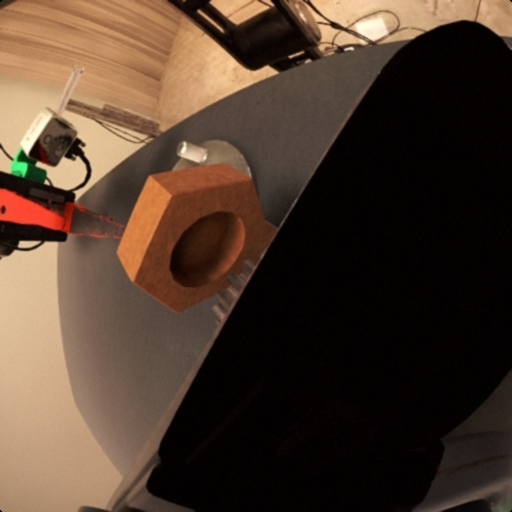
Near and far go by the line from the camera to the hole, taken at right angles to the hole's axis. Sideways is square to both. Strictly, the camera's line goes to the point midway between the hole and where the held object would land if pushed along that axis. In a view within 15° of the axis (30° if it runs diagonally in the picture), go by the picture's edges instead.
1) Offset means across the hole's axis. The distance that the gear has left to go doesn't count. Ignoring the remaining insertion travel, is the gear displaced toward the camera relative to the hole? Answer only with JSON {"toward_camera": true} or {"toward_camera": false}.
{"toward_camera": false}
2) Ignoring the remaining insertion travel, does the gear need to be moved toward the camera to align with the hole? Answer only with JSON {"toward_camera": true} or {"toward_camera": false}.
{"toward_camera": true}
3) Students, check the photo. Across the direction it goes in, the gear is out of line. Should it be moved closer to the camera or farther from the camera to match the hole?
Closer
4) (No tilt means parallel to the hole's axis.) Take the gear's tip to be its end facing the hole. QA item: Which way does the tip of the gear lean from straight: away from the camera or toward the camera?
The tip leans 4.6° away from the camera.
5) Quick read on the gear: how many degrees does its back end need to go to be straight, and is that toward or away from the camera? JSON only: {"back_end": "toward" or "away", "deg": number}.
{"back_end": "away", "deg": 4.6}
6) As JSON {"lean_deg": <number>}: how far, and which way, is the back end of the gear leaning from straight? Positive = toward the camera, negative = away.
{"lean_deg": 4.6}
